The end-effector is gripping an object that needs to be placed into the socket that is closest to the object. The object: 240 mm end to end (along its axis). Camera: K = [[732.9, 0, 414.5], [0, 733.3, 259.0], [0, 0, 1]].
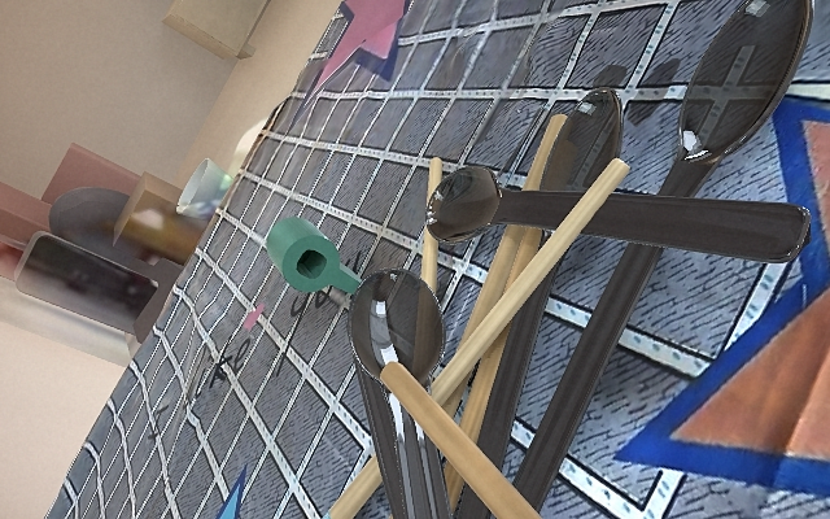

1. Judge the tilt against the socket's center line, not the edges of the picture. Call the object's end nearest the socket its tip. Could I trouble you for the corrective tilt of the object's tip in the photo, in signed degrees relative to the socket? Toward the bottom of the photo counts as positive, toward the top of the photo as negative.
+3.5°

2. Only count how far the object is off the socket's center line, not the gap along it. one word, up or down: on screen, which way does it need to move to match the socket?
down

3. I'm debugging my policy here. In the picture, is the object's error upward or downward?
Upward

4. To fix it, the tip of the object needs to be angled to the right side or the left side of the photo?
It needs to be angled to the right side.

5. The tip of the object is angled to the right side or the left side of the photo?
It is angled to the left side.

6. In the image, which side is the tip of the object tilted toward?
Left

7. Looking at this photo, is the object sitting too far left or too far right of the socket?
It's sitting too far left.

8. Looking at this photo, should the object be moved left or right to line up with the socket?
It should be moved right.
